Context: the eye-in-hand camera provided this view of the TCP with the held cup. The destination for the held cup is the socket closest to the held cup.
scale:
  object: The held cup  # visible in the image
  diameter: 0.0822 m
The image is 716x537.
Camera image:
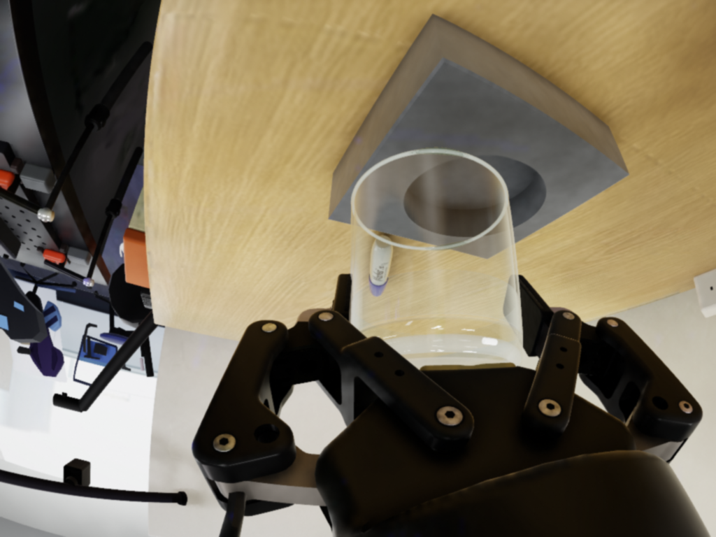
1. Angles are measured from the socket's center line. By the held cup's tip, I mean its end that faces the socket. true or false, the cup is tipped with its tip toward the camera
false
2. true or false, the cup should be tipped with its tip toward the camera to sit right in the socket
true
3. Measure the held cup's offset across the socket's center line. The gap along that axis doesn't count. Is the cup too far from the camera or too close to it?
Too close to the camera, by 23.4 mm.
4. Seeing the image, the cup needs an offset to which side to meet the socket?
The right
